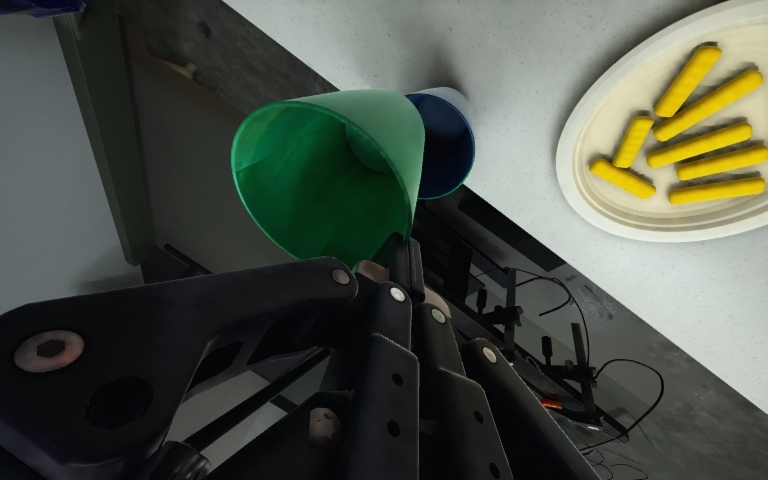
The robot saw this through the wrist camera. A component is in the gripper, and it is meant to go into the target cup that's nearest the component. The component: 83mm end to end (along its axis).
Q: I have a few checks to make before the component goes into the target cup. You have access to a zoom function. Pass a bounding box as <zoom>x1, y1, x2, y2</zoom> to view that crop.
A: <zoom>220, 0, 570, 350</zoom>
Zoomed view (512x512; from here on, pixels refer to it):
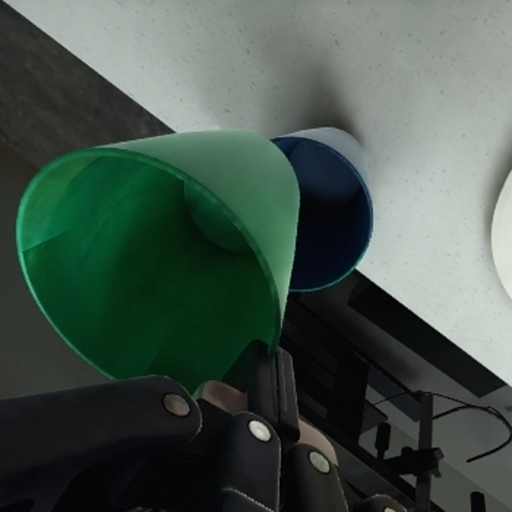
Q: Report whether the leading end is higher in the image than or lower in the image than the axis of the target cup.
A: higher
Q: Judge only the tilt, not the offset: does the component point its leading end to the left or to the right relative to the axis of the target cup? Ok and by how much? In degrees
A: left, 2°
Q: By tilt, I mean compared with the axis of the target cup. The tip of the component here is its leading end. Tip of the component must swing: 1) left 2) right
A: 2
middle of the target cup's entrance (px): (291, 223)
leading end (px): (239, 196)
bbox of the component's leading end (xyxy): [182, 127, 300, 253]
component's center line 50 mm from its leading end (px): (190, 249)
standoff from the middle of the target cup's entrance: 33.4 mm
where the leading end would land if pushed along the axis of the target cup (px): (264, 171)
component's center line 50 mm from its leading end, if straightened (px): (186, 249)
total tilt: 2°
